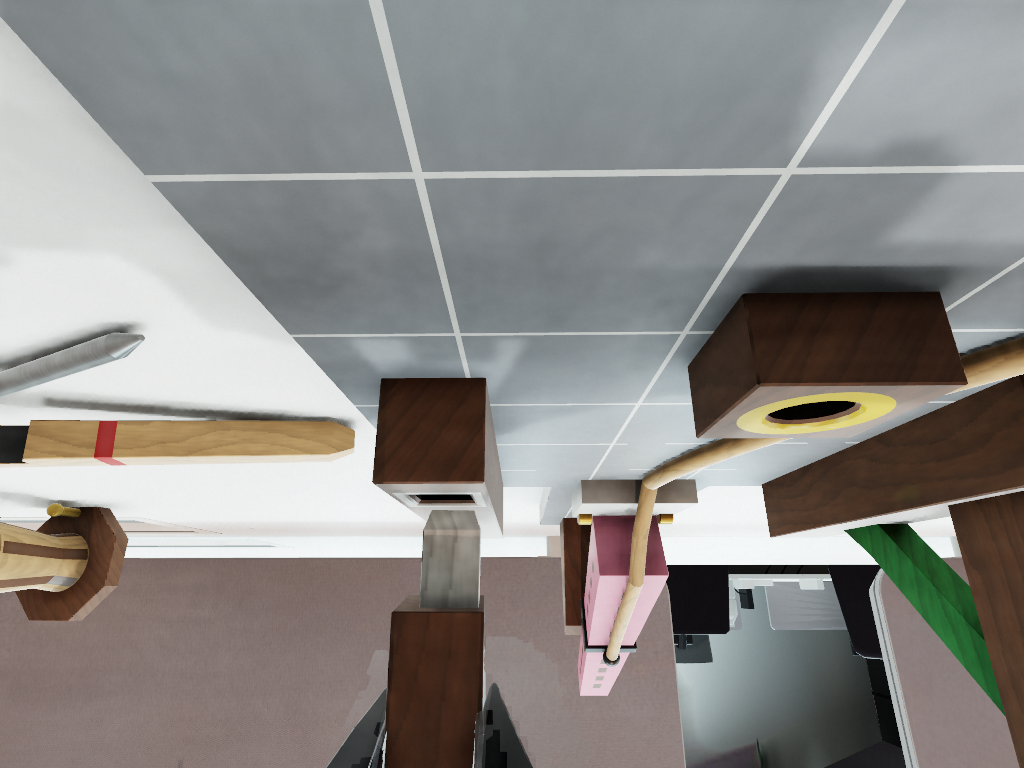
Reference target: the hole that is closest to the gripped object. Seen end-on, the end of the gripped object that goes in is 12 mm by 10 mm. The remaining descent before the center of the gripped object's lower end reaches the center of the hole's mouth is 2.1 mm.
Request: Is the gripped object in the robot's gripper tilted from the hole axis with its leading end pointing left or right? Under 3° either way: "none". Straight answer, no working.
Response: none
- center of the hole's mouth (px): (442, 500)
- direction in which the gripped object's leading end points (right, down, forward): [0.01, -0.97, 0.24]
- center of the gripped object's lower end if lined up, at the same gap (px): (442, 511)
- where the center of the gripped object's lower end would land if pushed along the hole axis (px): (454, 498)
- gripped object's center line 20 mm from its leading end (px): (450, 626)
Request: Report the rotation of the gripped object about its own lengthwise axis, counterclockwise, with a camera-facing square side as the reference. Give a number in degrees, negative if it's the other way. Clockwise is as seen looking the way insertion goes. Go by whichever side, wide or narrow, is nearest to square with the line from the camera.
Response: 3
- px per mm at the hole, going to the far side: 0.8
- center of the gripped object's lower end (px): (454, 510)
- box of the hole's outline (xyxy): [406, 494, 475, 505]
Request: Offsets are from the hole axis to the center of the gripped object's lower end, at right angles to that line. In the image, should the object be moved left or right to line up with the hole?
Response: Left
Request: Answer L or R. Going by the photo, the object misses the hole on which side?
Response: R
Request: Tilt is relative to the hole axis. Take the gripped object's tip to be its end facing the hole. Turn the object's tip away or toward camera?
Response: away
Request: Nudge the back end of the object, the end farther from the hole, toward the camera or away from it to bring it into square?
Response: Toward the camera
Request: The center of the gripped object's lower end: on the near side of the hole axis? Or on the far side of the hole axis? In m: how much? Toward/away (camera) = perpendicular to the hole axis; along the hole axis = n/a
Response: 0.0019 m to the near side
